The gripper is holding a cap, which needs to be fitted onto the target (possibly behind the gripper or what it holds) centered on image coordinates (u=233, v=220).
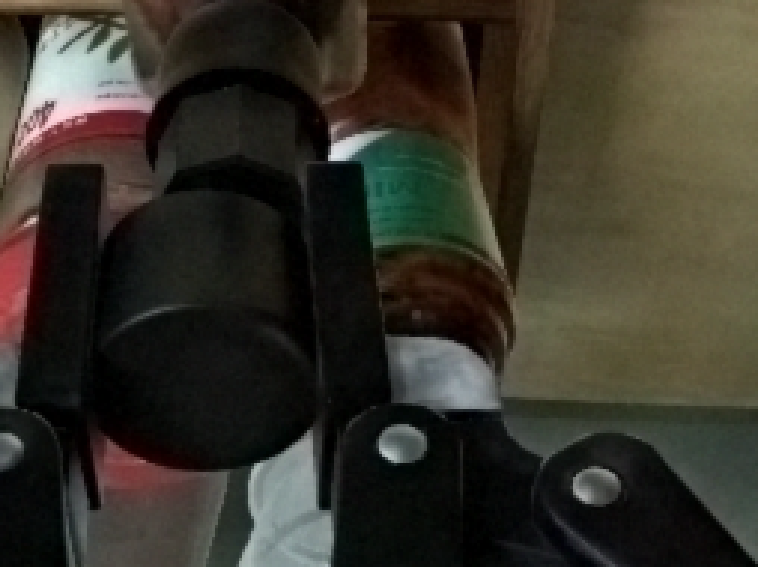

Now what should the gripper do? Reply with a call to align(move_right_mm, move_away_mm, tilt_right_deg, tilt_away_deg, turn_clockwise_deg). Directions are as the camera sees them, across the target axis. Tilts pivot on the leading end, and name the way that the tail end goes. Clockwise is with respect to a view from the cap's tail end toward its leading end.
align(3.1, 3.9, -2, 1, 0)
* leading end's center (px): (205, 274)
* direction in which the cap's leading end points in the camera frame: [-0.08, -0.51, 0.86]
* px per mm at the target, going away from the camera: 5.9
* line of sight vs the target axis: 40 degrees
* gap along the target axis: 15 mm
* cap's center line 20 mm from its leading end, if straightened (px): (199, 396)
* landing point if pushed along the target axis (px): (209, 196)
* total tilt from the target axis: 2 degrees
